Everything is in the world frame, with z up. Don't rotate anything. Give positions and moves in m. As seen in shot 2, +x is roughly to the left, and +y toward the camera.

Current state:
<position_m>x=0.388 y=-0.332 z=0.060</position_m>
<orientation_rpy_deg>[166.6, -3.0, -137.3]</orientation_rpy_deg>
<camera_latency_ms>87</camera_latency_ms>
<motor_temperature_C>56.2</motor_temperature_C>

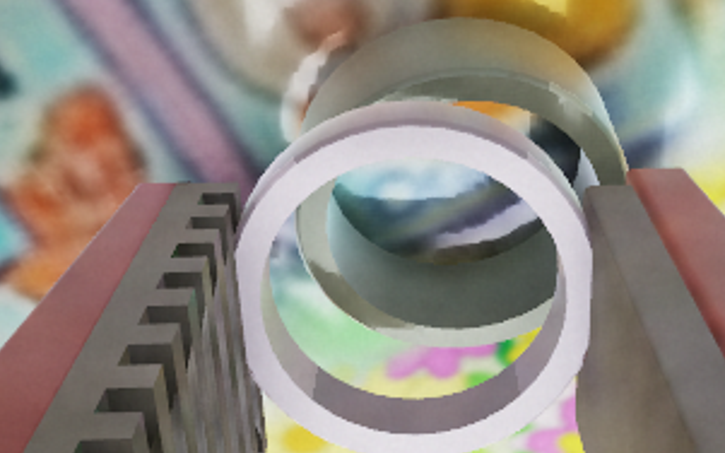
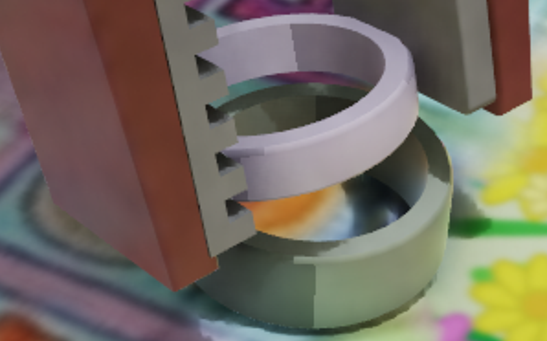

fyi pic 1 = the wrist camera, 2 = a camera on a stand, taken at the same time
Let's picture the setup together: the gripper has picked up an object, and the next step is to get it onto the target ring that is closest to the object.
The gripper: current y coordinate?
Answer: -0.332 m

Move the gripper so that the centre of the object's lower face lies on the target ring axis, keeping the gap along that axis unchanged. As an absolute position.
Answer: x=0.385 y=-0.334 z=0.060
